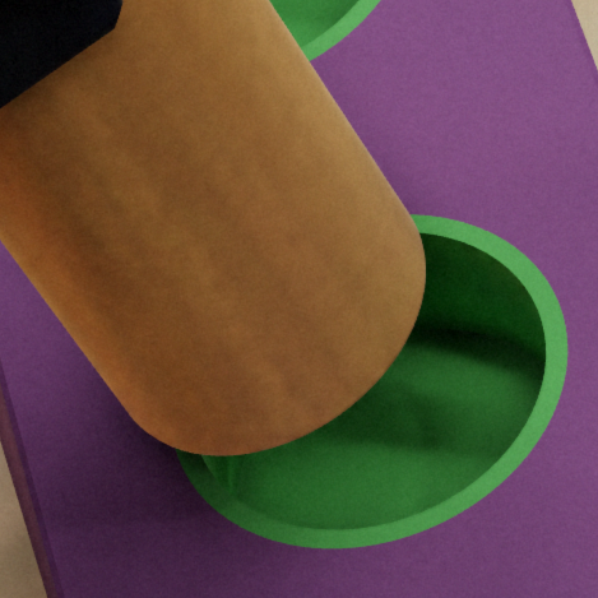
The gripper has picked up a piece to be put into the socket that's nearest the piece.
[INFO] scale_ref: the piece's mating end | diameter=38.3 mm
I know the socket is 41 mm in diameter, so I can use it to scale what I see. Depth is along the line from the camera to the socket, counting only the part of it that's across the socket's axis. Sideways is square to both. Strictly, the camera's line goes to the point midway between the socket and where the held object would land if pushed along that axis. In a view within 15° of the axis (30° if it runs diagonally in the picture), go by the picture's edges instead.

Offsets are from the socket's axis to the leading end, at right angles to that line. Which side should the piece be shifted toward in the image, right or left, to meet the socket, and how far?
Right, 7.0 mm
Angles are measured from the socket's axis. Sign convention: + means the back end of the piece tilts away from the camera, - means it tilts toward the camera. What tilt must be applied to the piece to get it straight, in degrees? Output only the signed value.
-4
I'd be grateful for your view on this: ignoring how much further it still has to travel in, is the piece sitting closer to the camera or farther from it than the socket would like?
farther
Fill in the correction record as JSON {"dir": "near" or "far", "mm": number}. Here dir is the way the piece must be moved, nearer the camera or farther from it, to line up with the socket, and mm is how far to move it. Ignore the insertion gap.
{"dir": "near", "mm": 5.3}
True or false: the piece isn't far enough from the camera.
False
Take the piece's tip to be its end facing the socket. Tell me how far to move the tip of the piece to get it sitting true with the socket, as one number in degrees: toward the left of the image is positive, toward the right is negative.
8°
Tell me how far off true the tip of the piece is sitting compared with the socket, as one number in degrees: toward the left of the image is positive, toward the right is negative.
-8°
